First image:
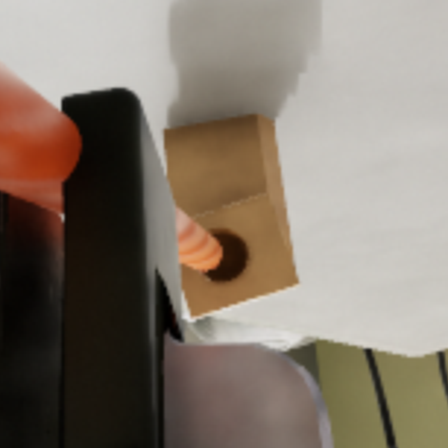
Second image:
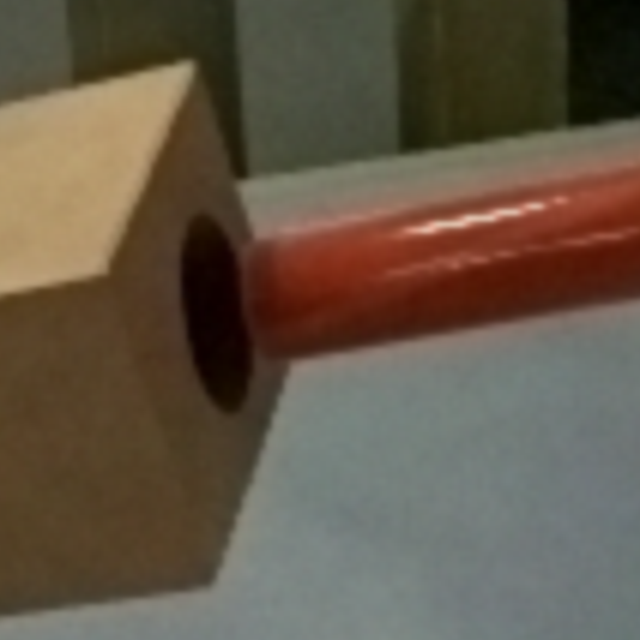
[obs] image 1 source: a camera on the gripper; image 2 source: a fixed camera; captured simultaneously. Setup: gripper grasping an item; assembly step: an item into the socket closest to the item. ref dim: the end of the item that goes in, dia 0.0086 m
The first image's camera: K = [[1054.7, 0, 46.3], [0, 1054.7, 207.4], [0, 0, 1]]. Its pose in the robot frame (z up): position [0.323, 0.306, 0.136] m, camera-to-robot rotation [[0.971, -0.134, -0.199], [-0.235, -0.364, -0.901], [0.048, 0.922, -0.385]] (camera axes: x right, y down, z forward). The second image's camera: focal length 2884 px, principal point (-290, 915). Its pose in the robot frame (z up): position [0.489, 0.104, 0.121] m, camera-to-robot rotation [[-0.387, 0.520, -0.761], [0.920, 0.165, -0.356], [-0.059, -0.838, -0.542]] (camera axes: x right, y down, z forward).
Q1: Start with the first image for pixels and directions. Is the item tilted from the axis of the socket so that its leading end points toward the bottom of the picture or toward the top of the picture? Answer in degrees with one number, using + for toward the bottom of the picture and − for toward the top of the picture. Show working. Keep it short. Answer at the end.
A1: Leading end at (204, 252)
50 mm back along its center line: (181, 239)
If it were straight, that would be at (187, 241)
The difference has a component of 2.2 px toward the top of the picture
At about 5.07 px/mm, that's 2.2 / 5.07 = 0.4 mm
Its rear end leans asin(0.4 / 50) = 0° that way
=> 0
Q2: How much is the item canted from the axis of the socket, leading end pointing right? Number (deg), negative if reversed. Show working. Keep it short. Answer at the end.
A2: Leading end at (204, 252)
50 mm back along its center line: (181, 239)
If it were straight, that would be at (187, 241)
The difference has a component of 6.0 px left
At about 5.1 px/mm, that's 6.0 / 5.1 = 1.2 mm
Its rear end leans asin(1.2 / 50) = 1° that way, so its leading end points right
=> 1
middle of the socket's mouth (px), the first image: (220, 254)
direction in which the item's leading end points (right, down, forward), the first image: [0.24, 0.10, 0.97]
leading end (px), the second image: (259, 302)
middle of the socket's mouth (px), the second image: (217, 314)
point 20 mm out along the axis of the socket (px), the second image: (521, 256)
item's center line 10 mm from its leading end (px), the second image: (407, 274)
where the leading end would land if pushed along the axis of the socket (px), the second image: (234, 307)
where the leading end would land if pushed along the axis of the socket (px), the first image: (204, 253)
